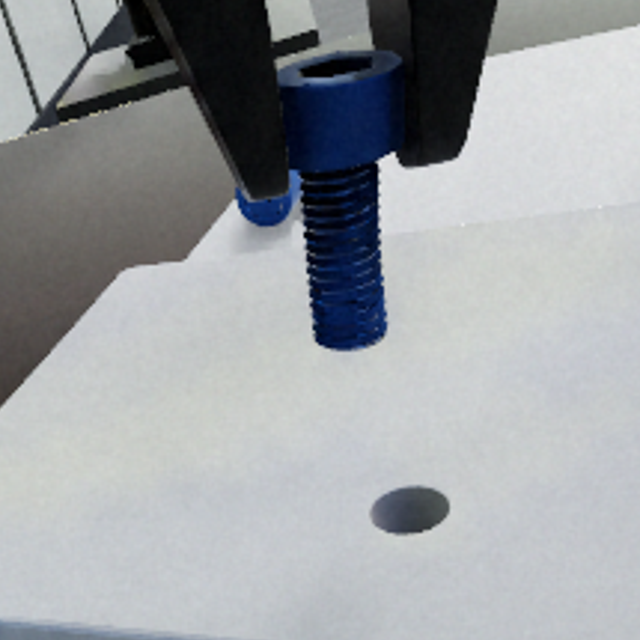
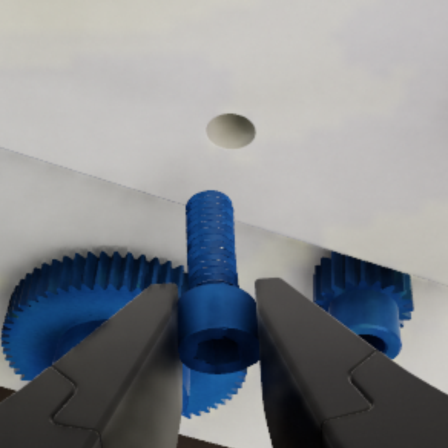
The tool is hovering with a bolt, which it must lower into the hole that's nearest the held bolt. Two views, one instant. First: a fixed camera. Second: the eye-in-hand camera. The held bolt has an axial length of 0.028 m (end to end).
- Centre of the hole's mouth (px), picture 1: [408, 509]
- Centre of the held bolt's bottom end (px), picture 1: [350, 336]
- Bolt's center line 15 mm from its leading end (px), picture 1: [341, 202]
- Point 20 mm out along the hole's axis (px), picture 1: [380, 360]
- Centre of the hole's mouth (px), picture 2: [230, 132]
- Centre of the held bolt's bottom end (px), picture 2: [209, 206]
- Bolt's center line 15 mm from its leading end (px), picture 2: [214, 280]
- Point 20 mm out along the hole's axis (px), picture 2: [224, 214]
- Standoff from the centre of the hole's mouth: 21.6 mm
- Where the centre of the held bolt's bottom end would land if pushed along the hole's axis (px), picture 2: [218, 116]
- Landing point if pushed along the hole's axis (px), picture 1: [382, 494]
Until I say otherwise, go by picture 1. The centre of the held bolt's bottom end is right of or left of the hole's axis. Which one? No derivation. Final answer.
Left
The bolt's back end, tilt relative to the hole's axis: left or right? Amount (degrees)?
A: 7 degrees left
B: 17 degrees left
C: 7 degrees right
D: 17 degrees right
C
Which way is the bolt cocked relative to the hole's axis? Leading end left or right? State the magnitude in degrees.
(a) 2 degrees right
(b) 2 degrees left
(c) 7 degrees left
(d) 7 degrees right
c
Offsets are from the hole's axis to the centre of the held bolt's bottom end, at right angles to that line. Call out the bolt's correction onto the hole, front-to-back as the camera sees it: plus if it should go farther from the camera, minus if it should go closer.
-3.6 mm
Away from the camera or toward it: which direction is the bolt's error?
Away from the camera.
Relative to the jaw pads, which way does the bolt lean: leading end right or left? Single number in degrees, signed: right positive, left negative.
-1
